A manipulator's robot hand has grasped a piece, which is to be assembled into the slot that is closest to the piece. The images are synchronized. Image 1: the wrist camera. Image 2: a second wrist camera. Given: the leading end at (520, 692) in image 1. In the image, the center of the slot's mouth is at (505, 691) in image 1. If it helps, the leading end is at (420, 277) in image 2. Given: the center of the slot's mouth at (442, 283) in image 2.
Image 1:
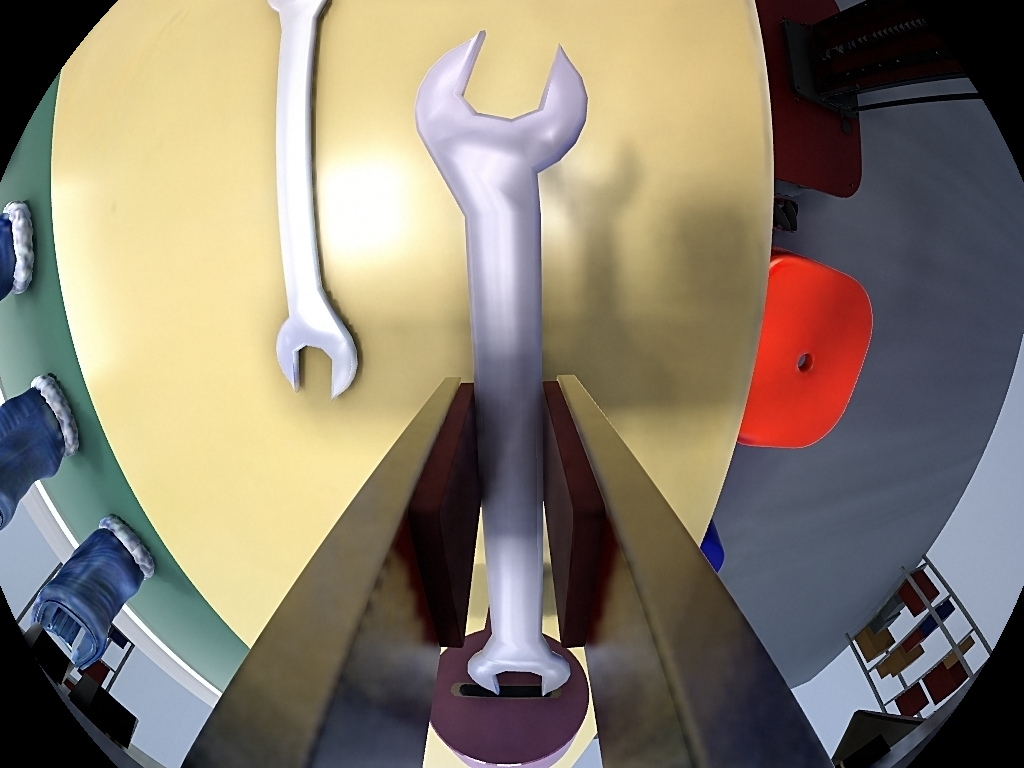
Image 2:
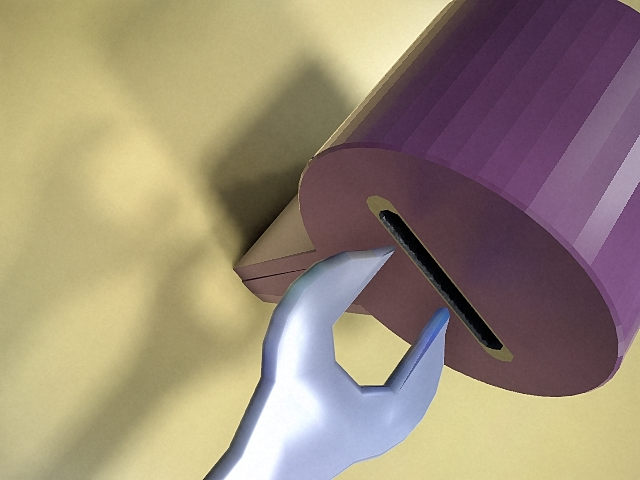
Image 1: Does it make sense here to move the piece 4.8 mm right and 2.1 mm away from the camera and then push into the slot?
Not yet. That move goes the wrong way. Tilt the piece's rear end 6° toward the camera, pivoting on its leading end. Turn it 3° counterclockwise, as seen from its rear end. Shift the piece 4.8 mm left and 2.1 mm away from the camera. Then slide it straight in.
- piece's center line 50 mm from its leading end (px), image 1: (517, 611)
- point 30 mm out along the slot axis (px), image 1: (501, 659)
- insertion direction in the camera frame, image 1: [0.03, 0.91, 0.41]
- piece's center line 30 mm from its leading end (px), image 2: (298, 429)
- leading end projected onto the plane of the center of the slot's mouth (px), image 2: (432, 261)
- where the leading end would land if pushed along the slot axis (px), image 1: (520, 695)

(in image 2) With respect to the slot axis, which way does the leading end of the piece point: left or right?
right

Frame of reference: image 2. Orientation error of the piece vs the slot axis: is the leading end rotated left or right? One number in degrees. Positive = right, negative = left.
3
